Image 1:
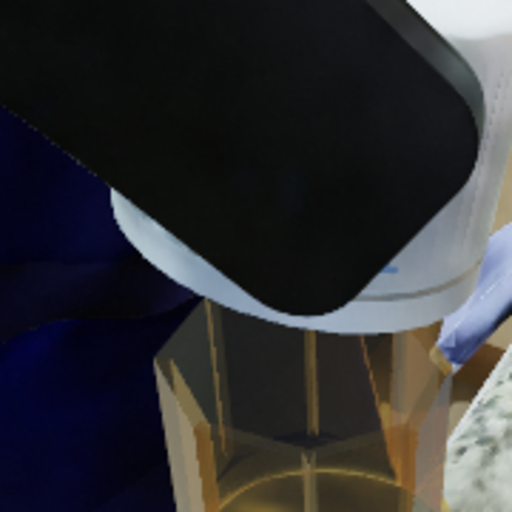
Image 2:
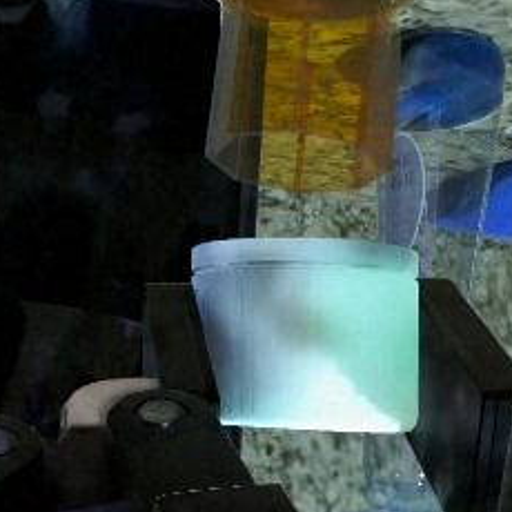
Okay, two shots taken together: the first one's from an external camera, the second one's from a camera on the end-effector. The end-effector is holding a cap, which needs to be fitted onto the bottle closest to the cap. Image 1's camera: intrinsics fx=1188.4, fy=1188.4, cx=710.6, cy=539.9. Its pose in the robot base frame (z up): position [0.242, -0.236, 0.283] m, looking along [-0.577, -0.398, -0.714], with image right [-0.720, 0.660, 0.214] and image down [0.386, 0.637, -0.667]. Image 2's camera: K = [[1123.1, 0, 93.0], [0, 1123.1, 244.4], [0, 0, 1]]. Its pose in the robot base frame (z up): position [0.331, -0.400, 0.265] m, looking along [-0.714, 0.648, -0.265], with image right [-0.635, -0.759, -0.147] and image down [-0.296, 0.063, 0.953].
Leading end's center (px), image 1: (305, 228)
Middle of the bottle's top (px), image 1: (308, 362)
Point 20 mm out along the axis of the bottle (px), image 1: (301, 175)
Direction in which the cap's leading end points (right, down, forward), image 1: [-0.34, 0.72, 0.61]
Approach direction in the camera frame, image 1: [-0.21, 0.67, 0.71]
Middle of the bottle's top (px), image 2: (295, 163)
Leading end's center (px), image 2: (302, 252)
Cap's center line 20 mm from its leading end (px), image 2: (299, 393)
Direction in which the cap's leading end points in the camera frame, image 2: [0.05, -0.99, 0.14]
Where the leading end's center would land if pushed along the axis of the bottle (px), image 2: (311, 164)
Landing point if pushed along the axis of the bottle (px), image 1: (309, 346)

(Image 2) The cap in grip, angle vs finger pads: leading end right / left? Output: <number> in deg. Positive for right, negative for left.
2.7

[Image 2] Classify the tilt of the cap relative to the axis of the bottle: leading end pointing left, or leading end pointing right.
Left

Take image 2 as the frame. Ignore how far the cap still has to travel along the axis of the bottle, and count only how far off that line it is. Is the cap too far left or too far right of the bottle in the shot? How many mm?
Right, 2 mm

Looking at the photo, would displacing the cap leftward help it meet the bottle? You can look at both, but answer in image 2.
Yes

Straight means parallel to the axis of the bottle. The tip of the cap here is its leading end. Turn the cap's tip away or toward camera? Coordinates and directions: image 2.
away

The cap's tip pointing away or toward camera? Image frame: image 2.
toward

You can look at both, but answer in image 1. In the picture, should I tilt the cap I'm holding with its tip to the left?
No

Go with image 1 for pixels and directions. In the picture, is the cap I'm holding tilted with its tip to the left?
Yes
